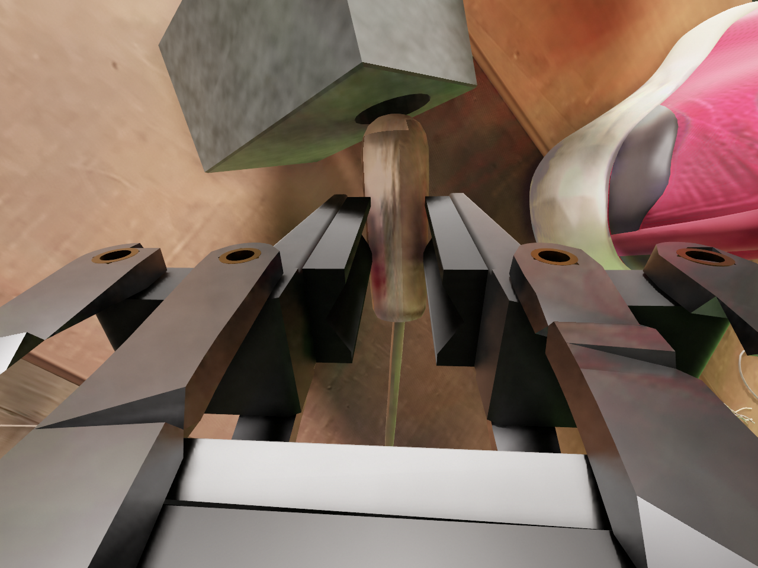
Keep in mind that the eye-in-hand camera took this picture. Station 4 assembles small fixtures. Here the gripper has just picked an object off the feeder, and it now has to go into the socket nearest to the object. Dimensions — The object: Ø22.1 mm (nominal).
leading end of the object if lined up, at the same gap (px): (392, 113)
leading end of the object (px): (393, 116)
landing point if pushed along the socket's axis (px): (392, 112)
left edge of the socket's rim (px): (354, 121)
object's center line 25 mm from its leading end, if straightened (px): (411, 194)
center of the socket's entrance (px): (392, 110)
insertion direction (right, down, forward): [-0.25, -0.94, -0.23]
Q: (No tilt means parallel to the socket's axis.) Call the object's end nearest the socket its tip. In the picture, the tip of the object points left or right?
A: right
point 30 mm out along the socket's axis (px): (413, 206)
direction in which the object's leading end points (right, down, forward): [-0.04, -0.97, -0.25]
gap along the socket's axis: 1.0 mm
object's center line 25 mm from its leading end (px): (396, 196)
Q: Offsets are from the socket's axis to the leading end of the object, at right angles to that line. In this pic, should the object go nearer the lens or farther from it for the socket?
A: Nearer
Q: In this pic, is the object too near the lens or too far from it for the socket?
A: Too far
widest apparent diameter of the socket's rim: 79 px
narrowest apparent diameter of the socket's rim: 20 px
